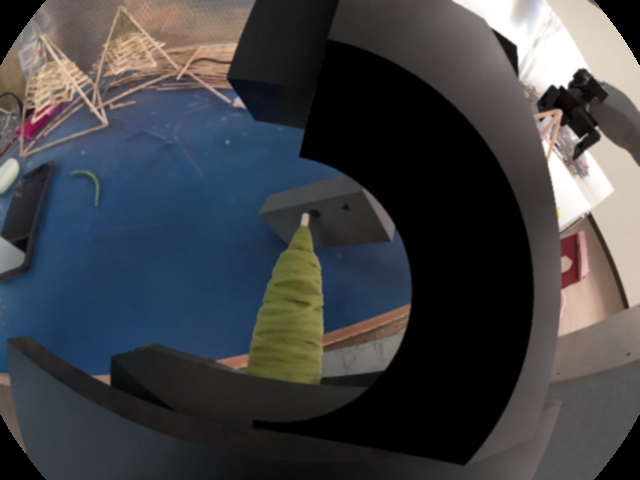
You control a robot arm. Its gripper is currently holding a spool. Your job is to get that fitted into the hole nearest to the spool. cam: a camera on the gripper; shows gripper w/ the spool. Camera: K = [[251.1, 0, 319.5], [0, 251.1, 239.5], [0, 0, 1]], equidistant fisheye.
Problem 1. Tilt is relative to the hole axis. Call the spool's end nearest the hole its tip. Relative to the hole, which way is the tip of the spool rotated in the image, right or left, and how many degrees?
Left, 13 degrees

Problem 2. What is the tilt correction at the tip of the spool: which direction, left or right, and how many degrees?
Right, 13°
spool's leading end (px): [305, 214]
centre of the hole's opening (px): [314, 213]
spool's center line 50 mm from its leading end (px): [294, 290]
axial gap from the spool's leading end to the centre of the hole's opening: 5.3 mm
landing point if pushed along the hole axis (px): [308, 208]
